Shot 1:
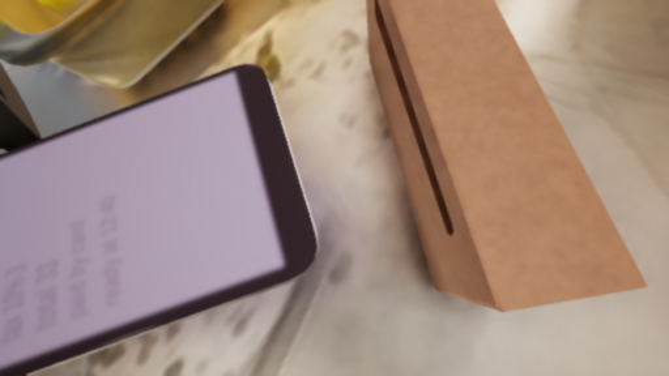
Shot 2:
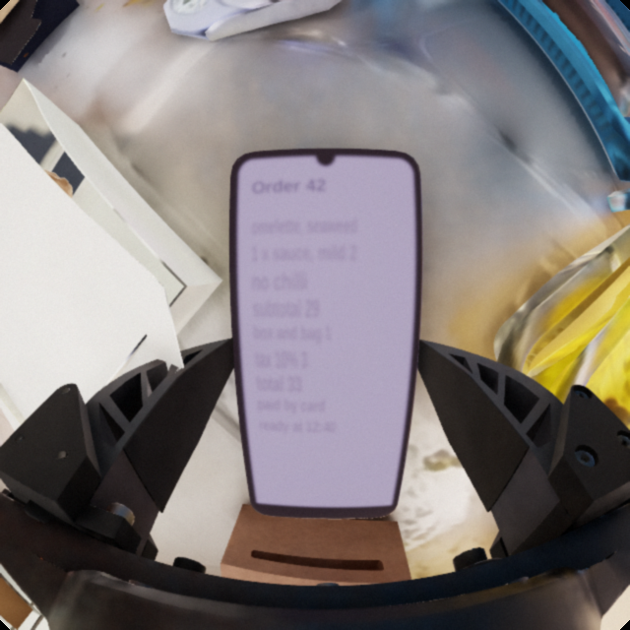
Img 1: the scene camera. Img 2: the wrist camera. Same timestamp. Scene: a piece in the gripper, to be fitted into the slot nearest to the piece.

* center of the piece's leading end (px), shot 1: x=290, y=149
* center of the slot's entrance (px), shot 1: x=406, y=101
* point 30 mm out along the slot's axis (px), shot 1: x=302, y=127
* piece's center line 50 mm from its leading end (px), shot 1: x=140, y=204
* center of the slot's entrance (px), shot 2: x=318, y=562
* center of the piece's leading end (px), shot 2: x=323, y=515
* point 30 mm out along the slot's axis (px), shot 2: x=326, y=530
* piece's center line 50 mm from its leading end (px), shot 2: x=324, y=438
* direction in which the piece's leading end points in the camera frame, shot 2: [0.00, 0.99, 0.15]
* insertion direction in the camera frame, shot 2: [-0.14, 0.98, 0.13]
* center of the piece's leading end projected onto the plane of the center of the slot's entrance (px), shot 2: x=313, y=554
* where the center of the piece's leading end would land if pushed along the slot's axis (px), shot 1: x=407, y=120
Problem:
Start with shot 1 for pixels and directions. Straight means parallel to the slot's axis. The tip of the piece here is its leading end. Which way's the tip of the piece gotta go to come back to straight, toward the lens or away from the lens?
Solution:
Toward
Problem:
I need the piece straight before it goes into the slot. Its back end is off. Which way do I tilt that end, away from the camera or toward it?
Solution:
Away from the camera.
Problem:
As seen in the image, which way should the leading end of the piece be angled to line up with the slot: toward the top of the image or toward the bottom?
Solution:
bottom
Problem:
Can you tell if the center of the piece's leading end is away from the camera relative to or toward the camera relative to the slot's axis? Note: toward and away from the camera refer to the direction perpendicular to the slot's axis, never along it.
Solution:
away
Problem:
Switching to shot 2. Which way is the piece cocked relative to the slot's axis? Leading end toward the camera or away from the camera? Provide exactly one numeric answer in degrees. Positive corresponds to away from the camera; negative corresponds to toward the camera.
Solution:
+3
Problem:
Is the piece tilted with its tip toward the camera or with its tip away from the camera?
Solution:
It's tilted 3° with its tip away from the camera.
